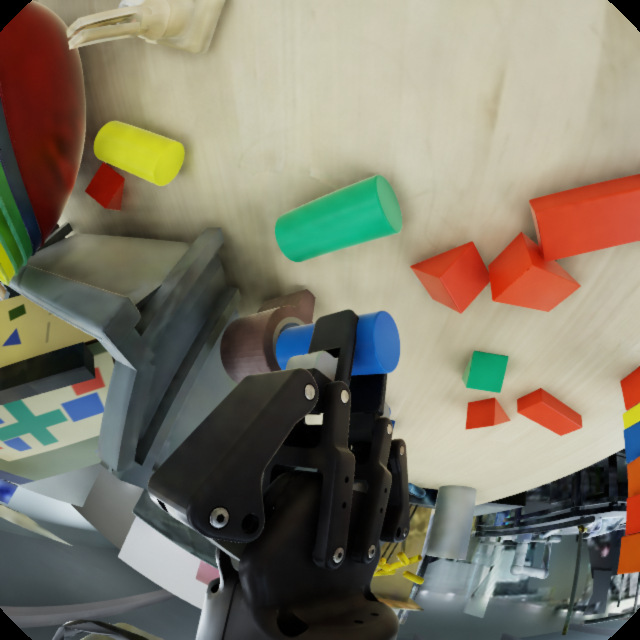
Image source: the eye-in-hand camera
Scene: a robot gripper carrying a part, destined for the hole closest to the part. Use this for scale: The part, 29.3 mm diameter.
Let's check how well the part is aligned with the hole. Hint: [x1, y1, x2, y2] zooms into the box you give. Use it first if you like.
[170, 260, 440, 530]
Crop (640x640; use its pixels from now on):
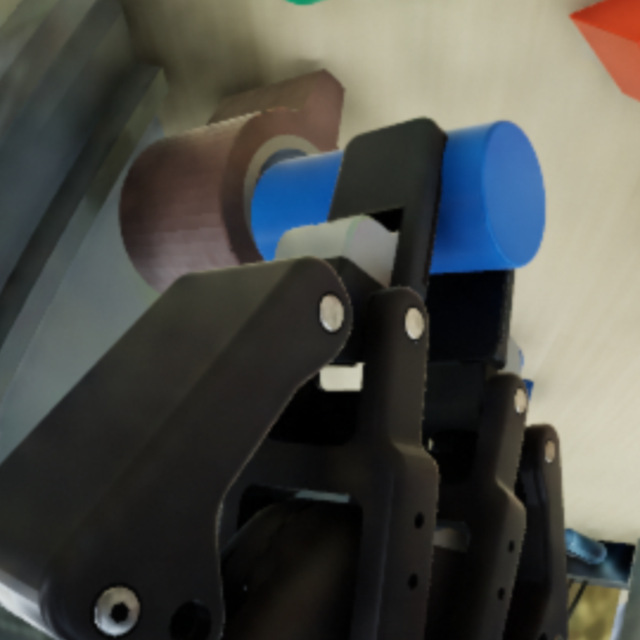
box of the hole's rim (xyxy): [253, 148, 332, 261]
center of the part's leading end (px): (293, 219)
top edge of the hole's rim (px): (288, 148)
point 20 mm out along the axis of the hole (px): (352, 197)
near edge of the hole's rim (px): (254, 209)
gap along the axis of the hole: 13 mm
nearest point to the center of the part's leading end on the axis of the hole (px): (330, 200)
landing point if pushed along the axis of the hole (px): (257, 223)
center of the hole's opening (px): (295, 204)
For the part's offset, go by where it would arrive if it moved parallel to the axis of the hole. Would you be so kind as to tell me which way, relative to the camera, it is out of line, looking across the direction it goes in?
Toward the camera
